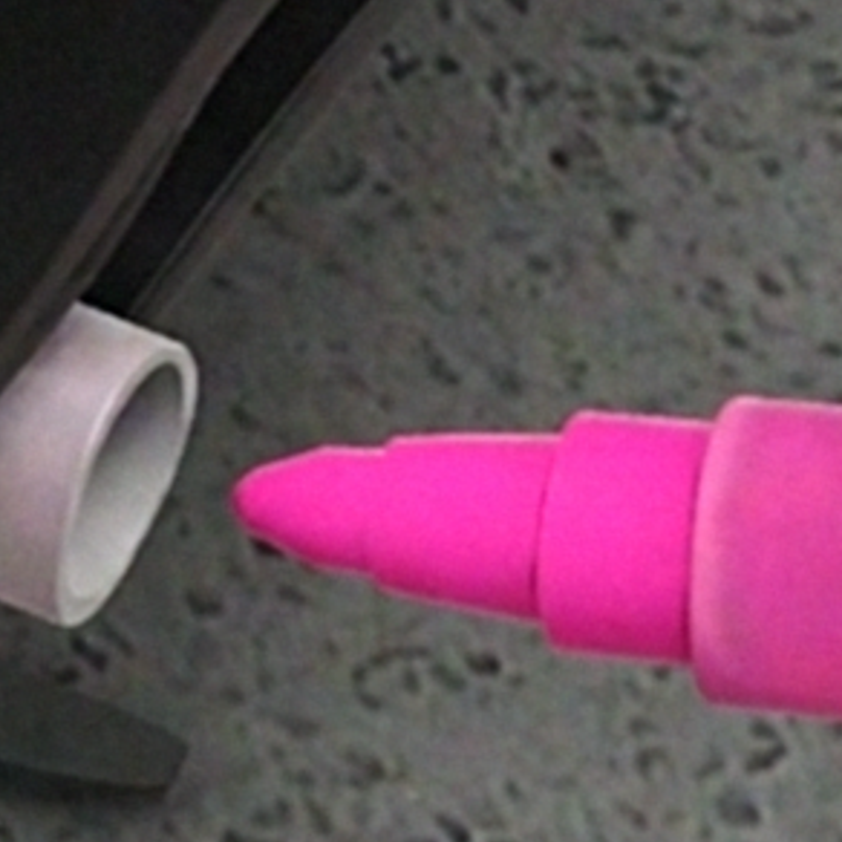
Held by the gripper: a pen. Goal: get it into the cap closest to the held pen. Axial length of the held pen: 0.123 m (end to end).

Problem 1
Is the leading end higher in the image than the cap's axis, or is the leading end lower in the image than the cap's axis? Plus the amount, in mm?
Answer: 1.1 mm higher

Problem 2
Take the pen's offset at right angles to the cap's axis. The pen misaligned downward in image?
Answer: No

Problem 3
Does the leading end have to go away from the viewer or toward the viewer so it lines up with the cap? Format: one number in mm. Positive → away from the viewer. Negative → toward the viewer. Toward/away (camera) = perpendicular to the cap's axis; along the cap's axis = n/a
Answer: 2.1

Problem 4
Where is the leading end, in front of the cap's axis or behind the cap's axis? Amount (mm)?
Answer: 2.1 mm in front

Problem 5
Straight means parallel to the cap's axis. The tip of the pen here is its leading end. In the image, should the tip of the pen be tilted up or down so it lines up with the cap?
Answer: up

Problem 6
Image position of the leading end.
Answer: (234, 499)

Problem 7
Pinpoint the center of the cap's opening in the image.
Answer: (126, 479)

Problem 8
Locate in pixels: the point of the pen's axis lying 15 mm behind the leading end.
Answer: (528, 528)

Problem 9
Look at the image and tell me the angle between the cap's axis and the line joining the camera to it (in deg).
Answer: 73

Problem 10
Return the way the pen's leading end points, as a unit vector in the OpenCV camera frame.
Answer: [-0.96, -0.11, 0.25]

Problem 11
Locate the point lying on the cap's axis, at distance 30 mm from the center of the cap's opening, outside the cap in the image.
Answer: (674, 705)

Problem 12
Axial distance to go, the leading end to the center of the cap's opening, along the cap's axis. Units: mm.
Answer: 6.1 mm

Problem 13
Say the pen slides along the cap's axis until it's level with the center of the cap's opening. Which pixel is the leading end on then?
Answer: (123, 453)

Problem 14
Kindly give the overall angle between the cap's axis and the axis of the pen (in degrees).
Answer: 16
